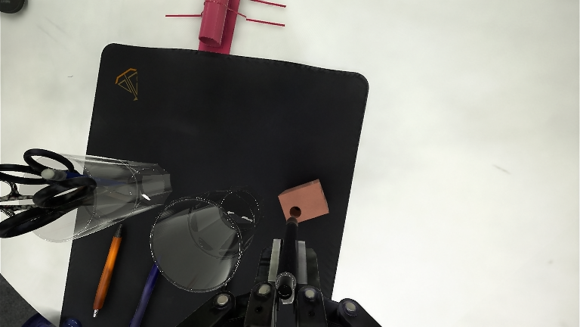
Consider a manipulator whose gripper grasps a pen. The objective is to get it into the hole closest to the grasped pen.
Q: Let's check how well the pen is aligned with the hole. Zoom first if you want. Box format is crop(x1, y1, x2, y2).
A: crop(260, 160, 360, 260)
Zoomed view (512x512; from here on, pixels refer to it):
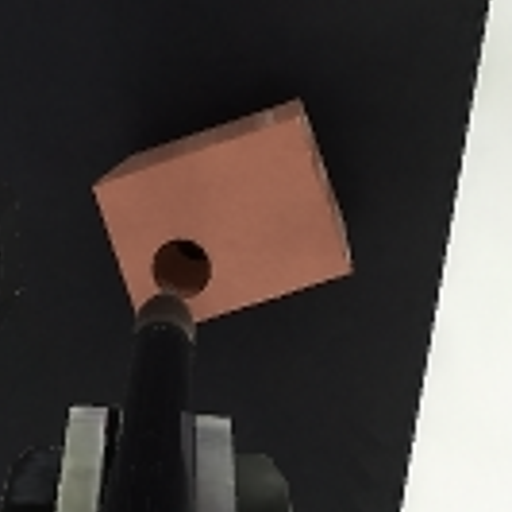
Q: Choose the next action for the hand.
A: Tilt the pen's tail end 5.2 deg left, pivoting on its leading end. Move the pen 2.0 mm right and 4.1 mm up in the image. Then push it straight in.
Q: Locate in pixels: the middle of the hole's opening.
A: [181, 268]
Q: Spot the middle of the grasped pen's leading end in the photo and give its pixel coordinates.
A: [167, 297]
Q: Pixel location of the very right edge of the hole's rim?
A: [211, 269]
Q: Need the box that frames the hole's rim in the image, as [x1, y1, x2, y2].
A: [151, 238, 211, 298]
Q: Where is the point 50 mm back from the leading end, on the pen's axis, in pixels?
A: [159, 377]
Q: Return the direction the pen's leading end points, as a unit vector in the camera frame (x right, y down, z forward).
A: [0.04, -0.02, 1.00]
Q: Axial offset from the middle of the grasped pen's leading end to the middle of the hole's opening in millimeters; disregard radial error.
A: Hard to tell when looking along the axis: about 0 to 23 mm. A look from the side would help.
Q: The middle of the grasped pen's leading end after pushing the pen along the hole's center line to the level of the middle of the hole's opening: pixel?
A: [171, 289]
